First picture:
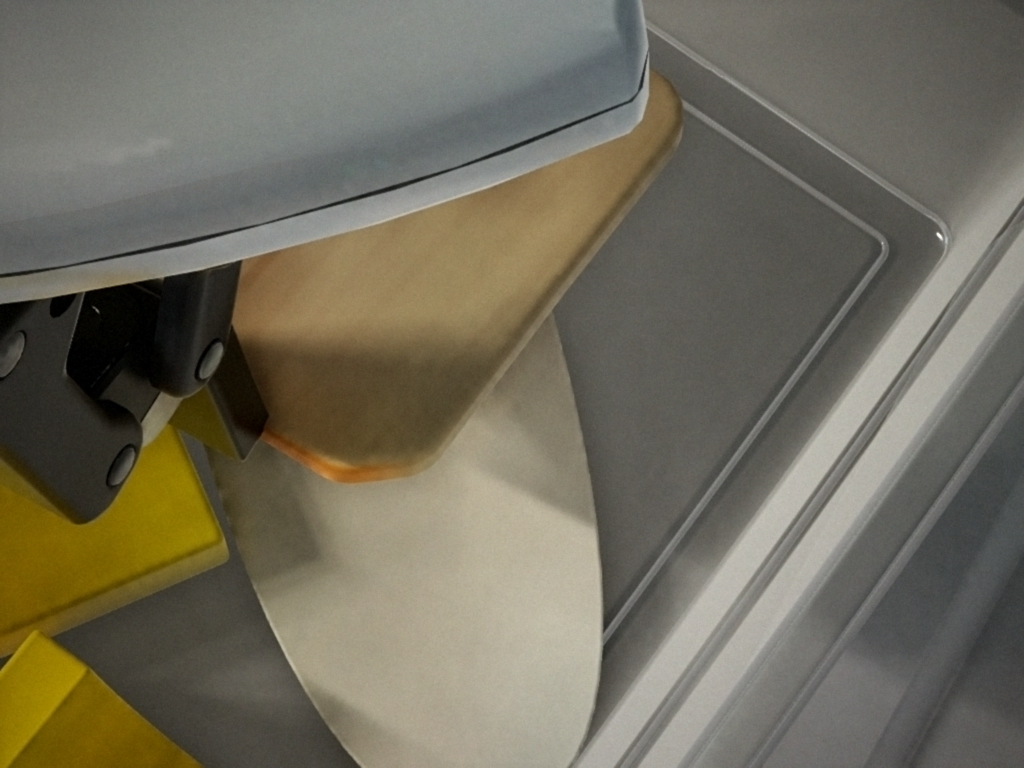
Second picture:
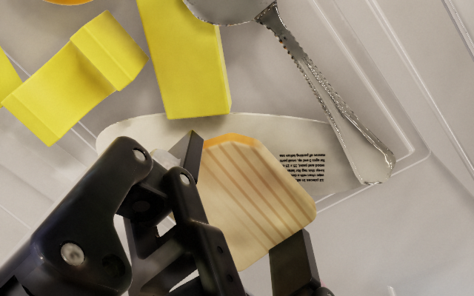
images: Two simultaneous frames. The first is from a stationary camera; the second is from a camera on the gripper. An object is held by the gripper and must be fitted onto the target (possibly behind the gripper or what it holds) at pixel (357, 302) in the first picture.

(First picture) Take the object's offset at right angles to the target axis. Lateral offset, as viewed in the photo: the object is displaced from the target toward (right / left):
Right

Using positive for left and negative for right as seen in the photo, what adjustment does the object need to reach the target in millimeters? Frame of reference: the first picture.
+3.2 mm

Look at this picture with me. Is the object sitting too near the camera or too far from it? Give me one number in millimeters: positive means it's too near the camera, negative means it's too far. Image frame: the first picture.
-3.9 mm

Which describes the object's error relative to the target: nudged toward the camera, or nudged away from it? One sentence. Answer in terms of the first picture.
It's nudged away from the camera.
